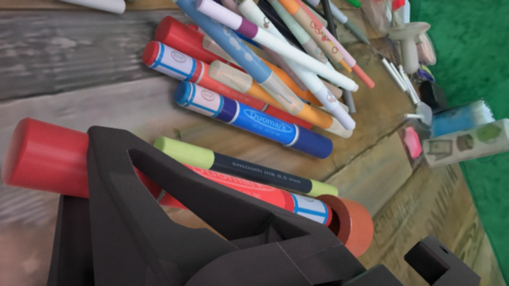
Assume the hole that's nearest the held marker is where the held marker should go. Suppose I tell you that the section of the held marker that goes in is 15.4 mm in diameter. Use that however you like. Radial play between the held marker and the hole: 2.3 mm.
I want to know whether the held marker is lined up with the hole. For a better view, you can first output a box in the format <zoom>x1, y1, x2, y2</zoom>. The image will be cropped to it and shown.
<zoom>250, 170, 350, 270</zoom>
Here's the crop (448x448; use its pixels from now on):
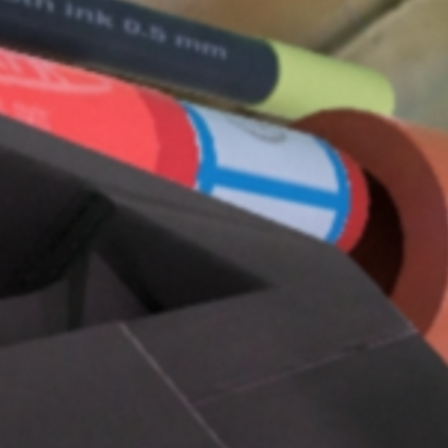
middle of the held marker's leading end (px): [324, 206]
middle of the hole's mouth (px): [332, 245]
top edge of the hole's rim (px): [344, 161]
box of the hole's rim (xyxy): [265, 161, 404, 332]
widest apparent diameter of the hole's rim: 171 px
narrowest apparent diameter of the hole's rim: 139 px
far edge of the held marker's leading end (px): [278, 198]
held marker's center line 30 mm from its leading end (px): [158, 170]
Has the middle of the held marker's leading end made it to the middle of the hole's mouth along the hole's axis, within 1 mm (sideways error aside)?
no
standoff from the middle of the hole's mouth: 2.8 mm
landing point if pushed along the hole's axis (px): [338, 208]
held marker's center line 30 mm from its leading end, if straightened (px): [159, 174]
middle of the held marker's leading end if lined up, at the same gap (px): [318, 243]
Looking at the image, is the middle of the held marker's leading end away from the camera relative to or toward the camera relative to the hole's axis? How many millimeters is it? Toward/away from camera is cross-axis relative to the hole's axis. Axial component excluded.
toward, 0.1 mm
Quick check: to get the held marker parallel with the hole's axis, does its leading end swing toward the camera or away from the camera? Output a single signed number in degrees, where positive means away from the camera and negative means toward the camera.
+0.3
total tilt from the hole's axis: 0.8 degrees
